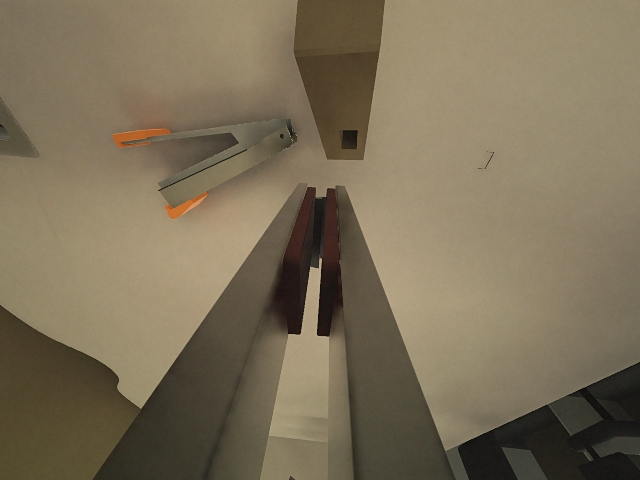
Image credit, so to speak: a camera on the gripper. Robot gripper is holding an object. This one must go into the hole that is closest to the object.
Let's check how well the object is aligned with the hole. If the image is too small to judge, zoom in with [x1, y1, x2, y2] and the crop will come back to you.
[250, 110, 450, 310]
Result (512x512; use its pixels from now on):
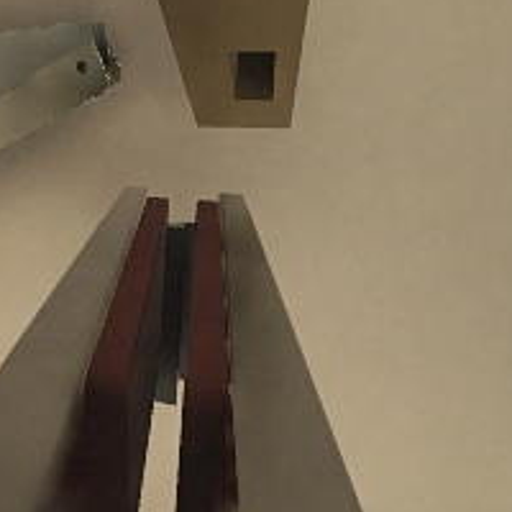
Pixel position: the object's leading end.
(185, 224)
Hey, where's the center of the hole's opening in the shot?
(252, 78)
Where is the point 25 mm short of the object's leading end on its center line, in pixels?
(174, 385)
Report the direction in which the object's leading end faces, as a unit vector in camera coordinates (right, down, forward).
[0.06, -0.95, -0.29]
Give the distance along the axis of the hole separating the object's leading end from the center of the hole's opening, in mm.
16.6 mm
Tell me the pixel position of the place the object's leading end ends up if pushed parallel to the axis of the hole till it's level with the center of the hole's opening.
(195, 108)
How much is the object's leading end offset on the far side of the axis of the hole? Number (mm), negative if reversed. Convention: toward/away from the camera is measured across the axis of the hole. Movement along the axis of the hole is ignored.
9.2
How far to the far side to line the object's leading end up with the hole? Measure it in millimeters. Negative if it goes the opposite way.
-9.2
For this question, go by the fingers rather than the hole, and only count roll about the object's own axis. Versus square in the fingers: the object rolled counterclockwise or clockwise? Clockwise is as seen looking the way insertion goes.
Counterclockwise
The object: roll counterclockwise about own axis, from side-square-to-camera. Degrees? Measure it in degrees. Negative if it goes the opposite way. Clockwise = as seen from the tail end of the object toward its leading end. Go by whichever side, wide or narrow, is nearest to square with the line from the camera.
18
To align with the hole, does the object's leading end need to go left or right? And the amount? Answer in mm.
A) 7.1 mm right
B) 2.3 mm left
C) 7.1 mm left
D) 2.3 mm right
A
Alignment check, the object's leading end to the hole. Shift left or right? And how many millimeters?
Right, 7.1 mm
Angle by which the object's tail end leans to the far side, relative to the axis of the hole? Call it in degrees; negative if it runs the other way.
16
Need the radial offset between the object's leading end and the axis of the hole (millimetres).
11.6 mm
